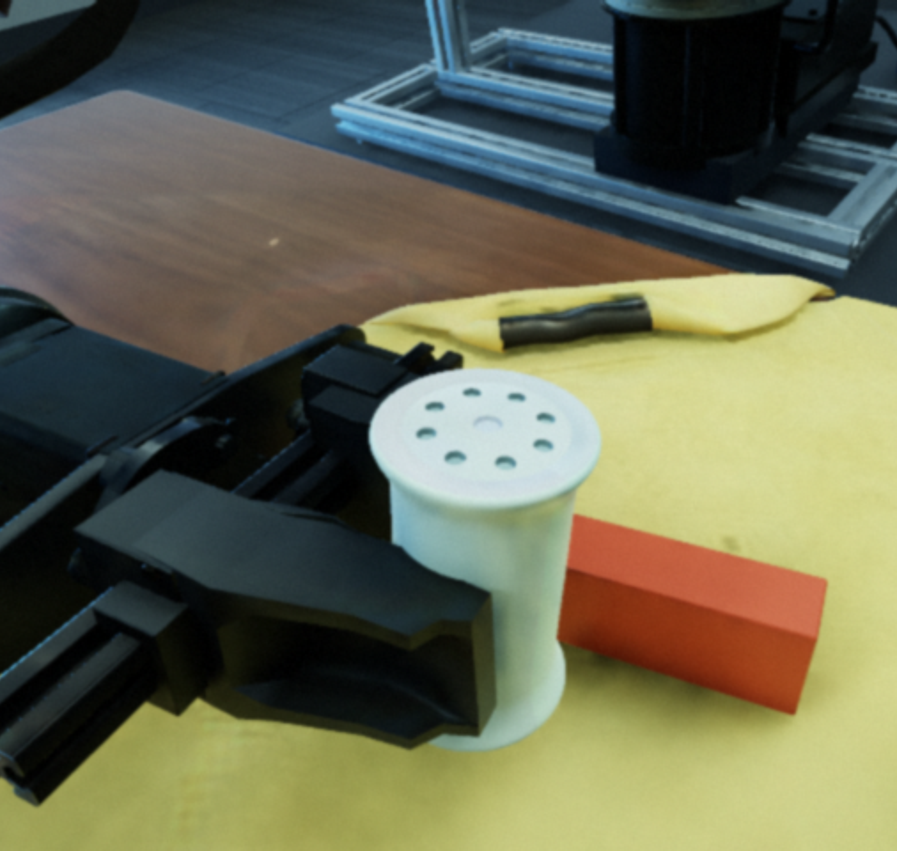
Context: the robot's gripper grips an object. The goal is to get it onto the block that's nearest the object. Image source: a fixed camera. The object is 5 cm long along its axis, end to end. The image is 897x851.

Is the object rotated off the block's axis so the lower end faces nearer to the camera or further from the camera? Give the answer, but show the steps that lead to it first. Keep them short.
If it were straight, the object would be seen about 31° from end-on
It's seen about 37° from end-on
Its top leans 37 - 31 = 6° further from the camera, so its lower end points nearer to the camera
Answer: nearer
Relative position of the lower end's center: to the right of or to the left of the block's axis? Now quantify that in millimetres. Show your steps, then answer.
Lower end at (474, 671), block at (591, 544)
Gap along the axis ≈ 3.3 mm
Pushed straight on, it lands at (477, 681)
Its miss has a component of 132.9 px to the left
Scale that way ≈ 5.54 px/mm
Offset = 132.9 / 5.54 = 24.0 mm
Answer: left, 24.0 mm
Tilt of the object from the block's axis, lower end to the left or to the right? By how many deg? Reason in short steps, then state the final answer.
Lower end at (474, 671)
30 mm back along its center line: (481, 538)
If it were straight, that would be at (442, 560)
The difference has a component of 40.2 px to the right
At about 7.2 px/mm, that's 40.2 / 7.2 = 5.6 mm
Its top leans asin(5.6 / 30) = 11° that way, so its lower end points to the left
Answer: left, 11°
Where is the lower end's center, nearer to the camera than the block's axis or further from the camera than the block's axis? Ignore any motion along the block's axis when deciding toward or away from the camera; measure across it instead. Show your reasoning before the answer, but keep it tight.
Lower end at (474, 671), block at (591, 544)
Gap along the axis ≈ 3.3 mm
Pushed straight on, it lands at (477, 681)
Its miss has a component of 114.5 px nearer to the camera
Scale that way ≈ 4.7 px/mm
Offset = 114.5 / 4.7 = 24.4 mm
Answer: nearer
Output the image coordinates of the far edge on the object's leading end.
(468, 602)
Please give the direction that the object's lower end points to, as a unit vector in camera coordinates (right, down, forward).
[-0.10, 0.82, 0.57]
